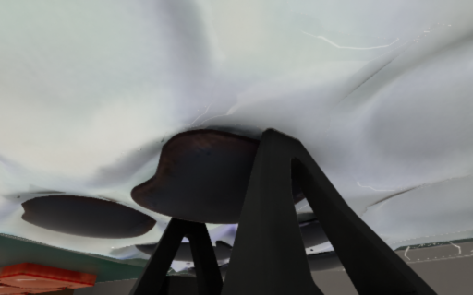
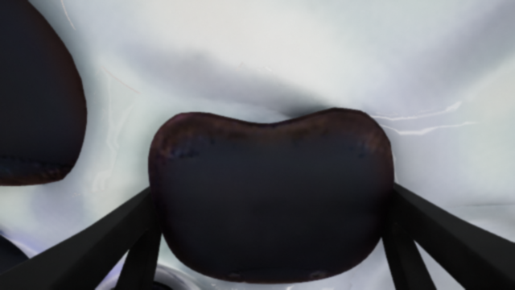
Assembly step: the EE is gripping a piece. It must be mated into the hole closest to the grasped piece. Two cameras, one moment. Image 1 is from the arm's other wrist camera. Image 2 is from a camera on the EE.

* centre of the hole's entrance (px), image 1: (230, 187)
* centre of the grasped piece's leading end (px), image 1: (223, 186)
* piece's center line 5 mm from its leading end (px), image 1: (223, 196)
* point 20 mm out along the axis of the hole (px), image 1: (231, 227)
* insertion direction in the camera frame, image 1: [-0.02, -0.82, 0.57]
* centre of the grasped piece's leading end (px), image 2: (268, 203)
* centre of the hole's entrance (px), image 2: (253, 212)
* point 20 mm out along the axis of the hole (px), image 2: (250, 258)
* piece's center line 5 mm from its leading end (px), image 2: (268, 214)
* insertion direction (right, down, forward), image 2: [0.04, -0.54, 0.84]
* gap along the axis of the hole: 3.9 mm
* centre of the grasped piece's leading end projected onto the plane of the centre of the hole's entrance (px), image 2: (268, 196)
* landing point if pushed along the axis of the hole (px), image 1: (223, 179)
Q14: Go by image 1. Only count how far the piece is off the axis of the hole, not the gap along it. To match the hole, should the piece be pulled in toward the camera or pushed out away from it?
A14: Pushed out
